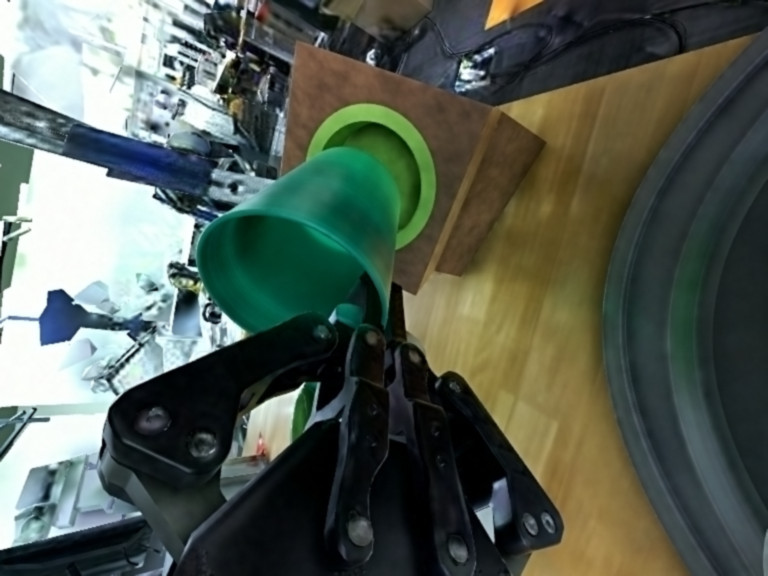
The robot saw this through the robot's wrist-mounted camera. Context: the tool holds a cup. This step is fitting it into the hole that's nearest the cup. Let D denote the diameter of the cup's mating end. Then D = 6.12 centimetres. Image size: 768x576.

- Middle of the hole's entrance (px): (365, 185)
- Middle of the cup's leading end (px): (351, 196)
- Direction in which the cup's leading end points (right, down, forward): [0.21, -0.67, 0.72]
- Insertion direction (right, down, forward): [0.39, -0.39, 0.83]
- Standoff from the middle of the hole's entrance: 10.8 mm
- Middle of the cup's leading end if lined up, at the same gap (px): (357, 188)
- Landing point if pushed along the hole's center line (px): (360, 193)
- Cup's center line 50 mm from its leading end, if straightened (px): (297, 215)

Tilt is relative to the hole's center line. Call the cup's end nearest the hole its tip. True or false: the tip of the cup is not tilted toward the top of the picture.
False

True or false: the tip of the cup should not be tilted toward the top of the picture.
True

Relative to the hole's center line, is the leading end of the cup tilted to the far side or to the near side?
Far side

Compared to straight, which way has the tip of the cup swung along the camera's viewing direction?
Away from the camera

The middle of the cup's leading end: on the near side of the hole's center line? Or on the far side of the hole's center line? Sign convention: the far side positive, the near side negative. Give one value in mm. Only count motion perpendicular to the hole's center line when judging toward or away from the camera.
5.1

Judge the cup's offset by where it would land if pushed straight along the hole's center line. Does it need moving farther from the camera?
No.
